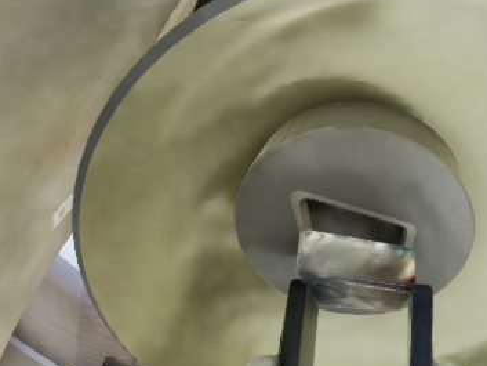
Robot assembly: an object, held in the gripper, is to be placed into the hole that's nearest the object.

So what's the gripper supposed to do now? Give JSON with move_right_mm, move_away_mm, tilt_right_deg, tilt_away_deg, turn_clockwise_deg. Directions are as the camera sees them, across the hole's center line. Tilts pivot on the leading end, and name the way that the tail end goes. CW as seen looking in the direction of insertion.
{"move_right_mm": -2.9, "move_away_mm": 0.5, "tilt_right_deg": -4, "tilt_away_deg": -19, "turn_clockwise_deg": 0}
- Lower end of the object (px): (357, 256)
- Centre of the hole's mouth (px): (351, 242)
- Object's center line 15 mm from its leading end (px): (356, 293)
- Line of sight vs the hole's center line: 42°
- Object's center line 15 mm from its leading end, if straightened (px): (354, 286)
